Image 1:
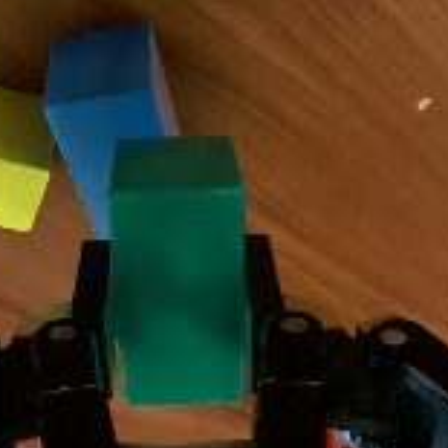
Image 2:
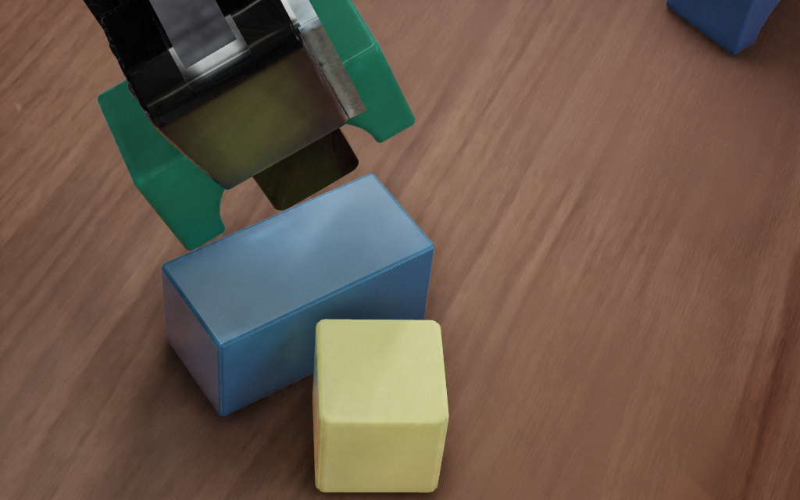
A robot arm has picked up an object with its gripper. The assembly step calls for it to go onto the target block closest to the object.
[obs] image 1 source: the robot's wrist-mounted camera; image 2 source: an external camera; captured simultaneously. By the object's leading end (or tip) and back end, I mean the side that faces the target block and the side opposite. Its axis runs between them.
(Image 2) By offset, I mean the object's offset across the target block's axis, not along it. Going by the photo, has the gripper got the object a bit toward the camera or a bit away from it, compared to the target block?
A bit away from the camera, 13 mm.

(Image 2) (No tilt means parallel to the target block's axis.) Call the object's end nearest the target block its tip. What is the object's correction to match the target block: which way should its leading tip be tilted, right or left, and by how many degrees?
Left, 21 degrees

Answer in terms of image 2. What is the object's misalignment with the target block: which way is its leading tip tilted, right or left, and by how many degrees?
Right, 21 degrees

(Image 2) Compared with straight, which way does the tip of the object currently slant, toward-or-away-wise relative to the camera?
Away from the camera

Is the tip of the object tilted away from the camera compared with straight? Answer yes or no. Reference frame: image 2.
yes

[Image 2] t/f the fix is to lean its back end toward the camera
false

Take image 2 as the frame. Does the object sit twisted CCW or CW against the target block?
It sits twisted 10° CW.

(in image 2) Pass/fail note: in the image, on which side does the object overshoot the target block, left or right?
Left

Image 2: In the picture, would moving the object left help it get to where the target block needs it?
No
